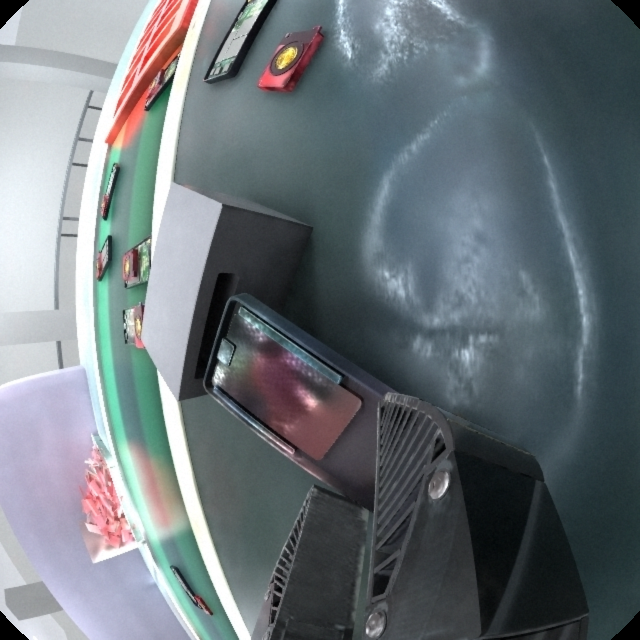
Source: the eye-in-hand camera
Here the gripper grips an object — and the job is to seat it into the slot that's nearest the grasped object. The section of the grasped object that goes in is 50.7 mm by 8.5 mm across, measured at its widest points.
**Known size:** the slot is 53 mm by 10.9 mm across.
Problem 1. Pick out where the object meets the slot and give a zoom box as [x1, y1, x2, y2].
[160, 180, 530, 550]
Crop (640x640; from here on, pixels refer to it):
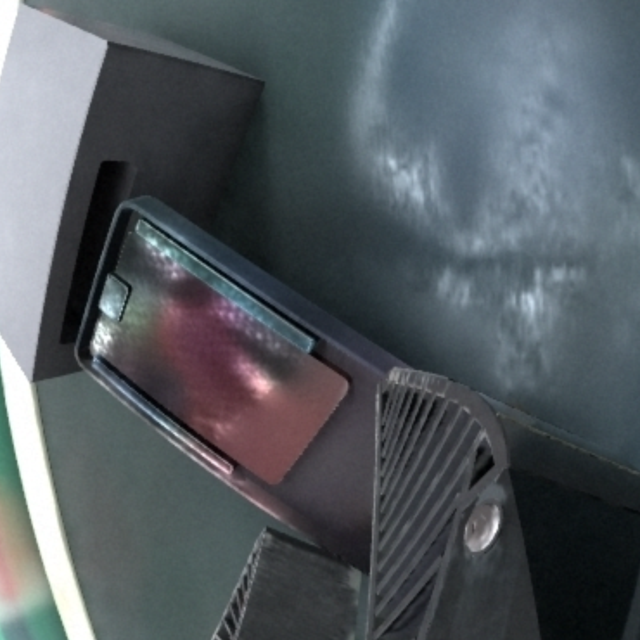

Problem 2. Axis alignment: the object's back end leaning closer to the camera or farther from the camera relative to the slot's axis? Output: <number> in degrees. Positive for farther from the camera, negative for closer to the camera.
16

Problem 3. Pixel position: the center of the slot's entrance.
(94, 259)

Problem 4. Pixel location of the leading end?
(102, 280)

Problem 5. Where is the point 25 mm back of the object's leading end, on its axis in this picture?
(180, 341)

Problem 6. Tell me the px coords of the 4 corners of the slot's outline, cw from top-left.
(101, 160), (139, 162), (91, 338), (58, 345)

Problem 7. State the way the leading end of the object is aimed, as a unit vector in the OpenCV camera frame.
[-0.81, -0.53, 0.24]

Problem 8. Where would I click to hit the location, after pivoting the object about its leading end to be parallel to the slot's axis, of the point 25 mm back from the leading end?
(162, 343)

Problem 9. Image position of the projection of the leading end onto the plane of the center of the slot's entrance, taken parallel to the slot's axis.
(89, 265)

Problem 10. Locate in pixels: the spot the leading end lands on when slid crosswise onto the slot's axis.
(107, 274)
